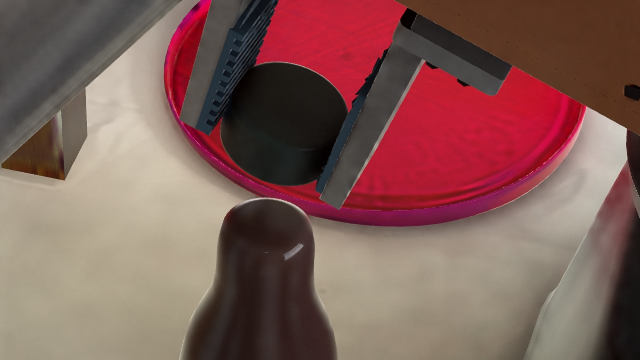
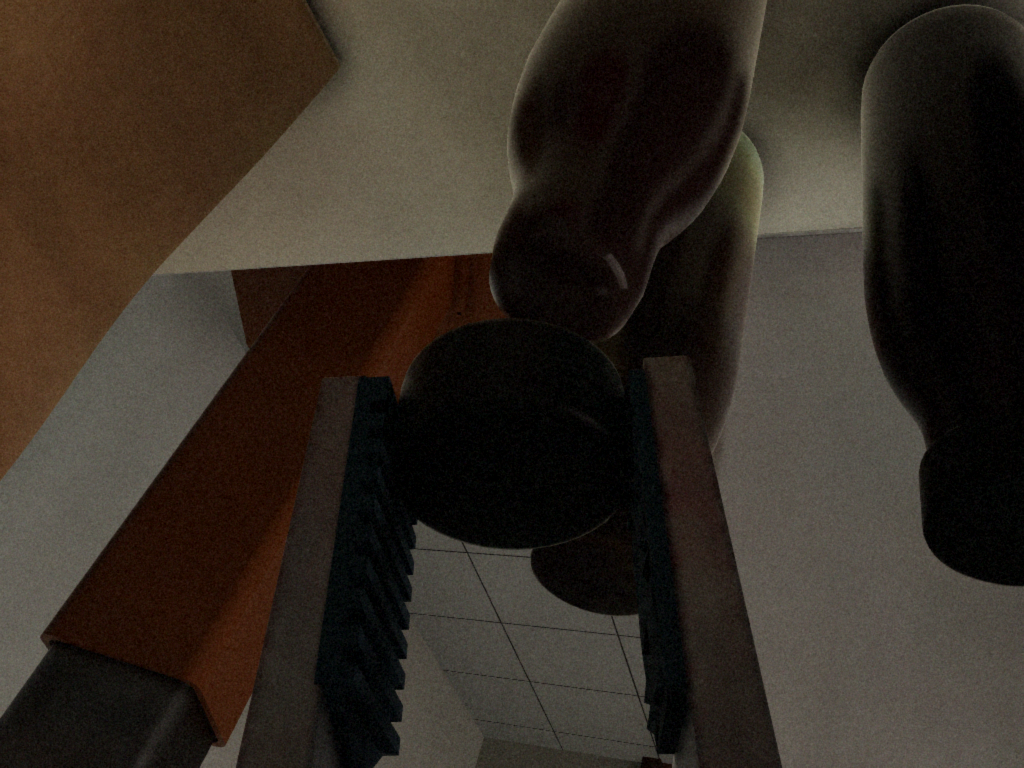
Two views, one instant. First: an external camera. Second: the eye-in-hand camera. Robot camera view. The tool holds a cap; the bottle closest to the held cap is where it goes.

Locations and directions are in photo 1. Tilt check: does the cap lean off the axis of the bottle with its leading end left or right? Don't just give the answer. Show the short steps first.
Leading end at x=277, y=141
10 mm back along its center line: x=286, y=116
If it were straight, that would be at x=278, y=112
The difference has a component of 8.3 px right
At about 3.84 px/mm, that's 8.3 / 3.84 = 2.2 mm
Its rear end leans asin(2.2 / 10) = 13° that way, so its leading end points left
Final answer: Left
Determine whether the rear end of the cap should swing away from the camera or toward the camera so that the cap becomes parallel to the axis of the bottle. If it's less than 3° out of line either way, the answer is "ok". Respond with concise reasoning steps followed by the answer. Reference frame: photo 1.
If it were straight, the cap would be seen about 50° from end-on
It's seen about 45° from end-on
Its rear end leans 50 - 45 = 5° toward the camera, so its leading end points away from the camera
Final answer: Away
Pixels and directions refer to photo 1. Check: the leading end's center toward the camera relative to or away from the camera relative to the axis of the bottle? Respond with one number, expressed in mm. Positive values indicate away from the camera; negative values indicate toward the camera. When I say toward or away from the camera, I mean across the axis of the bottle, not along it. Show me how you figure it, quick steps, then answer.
Photo 1: leading end at x=277, y=141, bottle at x=267, y=222
Photo 2: leading end at x=513, y=400, bottle at x=556, y=298
Let g be the gap along the axis, d the offset away from photo 1's camera, and s the offset to the right in photo 1
s ≈ 1.3 mm
In photo 1 it looks 21.4 mm out along the axis: 0.73 g + 0.68 d = 21.4
In photo 2 it looks 15.6 mm out along the axis: 0.66 g - 0.57 d - 0.5 s = 15.6
Solving: g = 26.9 mm, d = 2.6 mm
Final answer: +2.6
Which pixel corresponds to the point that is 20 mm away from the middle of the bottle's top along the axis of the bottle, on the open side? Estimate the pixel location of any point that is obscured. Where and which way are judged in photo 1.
x=270, y=167
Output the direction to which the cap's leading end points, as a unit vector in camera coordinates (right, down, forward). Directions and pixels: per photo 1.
[-0.28, 0.65, 0.71]
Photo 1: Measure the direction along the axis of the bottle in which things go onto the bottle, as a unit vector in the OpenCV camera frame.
[-0.06, 0.75, 0.66]
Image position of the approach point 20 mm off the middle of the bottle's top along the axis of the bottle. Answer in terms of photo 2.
x=525, y=381
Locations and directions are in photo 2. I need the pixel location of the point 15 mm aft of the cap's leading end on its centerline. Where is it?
x=509, y=483
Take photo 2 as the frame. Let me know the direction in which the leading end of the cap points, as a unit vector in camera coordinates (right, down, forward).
[0.03, -0.70, 0.71]
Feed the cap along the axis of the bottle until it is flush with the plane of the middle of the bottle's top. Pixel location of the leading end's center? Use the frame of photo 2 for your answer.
x=557, y=285
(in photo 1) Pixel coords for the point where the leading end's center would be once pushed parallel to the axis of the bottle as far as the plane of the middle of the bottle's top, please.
x=272, y=216
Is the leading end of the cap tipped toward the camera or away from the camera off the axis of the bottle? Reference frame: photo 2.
Away
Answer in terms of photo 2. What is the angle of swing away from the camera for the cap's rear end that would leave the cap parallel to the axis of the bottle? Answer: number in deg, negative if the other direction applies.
+4
